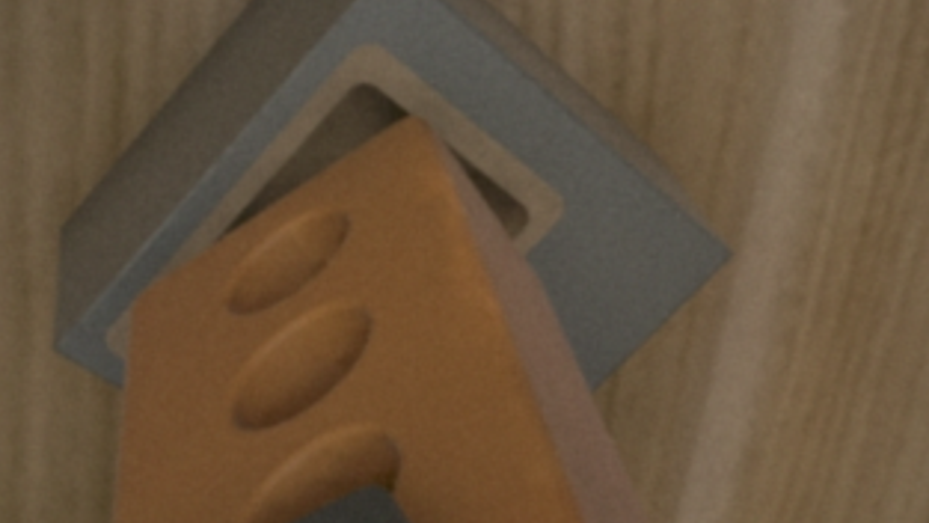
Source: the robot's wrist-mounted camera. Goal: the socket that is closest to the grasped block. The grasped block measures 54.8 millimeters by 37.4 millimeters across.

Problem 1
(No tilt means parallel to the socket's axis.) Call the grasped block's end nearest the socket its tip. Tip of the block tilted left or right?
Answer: Right
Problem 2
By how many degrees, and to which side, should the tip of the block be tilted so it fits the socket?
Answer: 2° to the left
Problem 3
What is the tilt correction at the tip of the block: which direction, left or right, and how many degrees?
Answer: Left, 2°
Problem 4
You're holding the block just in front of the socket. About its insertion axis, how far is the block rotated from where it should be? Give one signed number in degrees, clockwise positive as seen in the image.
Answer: +15°
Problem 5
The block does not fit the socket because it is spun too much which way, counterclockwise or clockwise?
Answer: clockwise
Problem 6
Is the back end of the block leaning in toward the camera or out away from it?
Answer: toward
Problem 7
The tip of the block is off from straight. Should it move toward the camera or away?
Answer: toward
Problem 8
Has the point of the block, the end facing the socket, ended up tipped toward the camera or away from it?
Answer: Away from it
